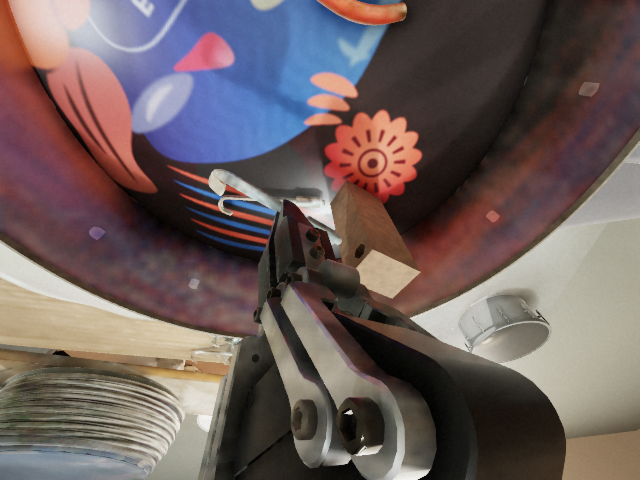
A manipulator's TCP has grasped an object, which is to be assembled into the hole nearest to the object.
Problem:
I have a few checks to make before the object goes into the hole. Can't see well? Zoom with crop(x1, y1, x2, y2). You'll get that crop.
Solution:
crop(300, 190, 400, 290)
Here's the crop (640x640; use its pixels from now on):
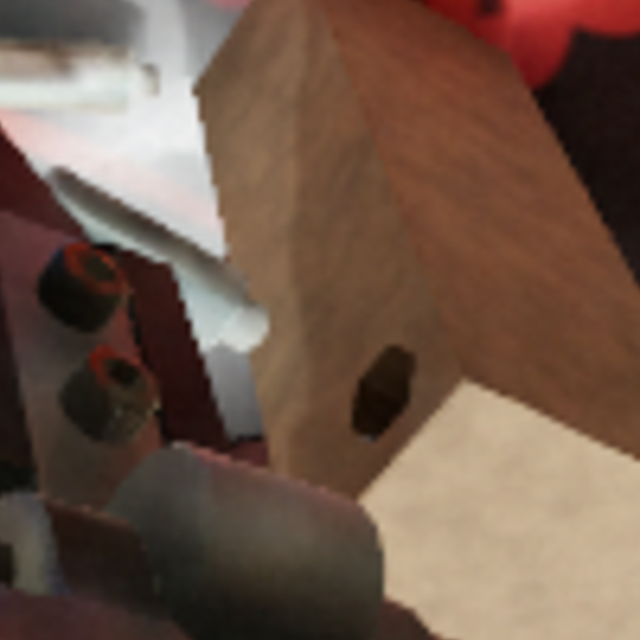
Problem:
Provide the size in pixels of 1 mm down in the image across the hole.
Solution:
11.4
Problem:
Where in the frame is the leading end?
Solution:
[260, 332]
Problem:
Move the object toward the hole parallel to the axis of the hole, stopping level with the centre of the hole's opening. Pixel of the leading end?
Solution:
[352, 374]
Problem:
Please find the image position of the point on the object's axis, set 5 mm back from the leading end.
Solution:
[213, 305]
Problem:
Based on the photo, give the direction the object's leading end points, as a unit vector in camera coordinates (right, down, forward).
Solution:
[0.85, 0.47, 0.22]
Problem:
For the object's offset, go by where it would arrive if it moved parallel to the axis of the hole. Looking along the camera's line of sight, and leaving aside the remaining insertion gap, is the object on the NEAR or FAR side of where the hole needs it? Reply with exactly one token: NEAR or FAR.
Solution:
FAR
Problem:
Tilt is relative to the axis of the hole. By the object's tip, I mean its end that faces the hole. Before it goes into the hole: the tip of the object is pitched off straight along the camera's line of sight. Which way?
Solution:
Toward the lens
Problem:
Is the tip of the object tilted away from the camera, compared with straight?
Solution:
No
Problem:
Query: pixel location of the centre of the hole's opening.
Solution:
[382, 392]
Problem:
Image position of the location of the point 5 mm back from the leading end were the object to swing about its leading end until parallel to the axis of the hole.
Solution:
[213, 310]
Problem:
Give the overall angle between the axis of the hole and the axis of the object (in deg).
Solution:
9 degrees
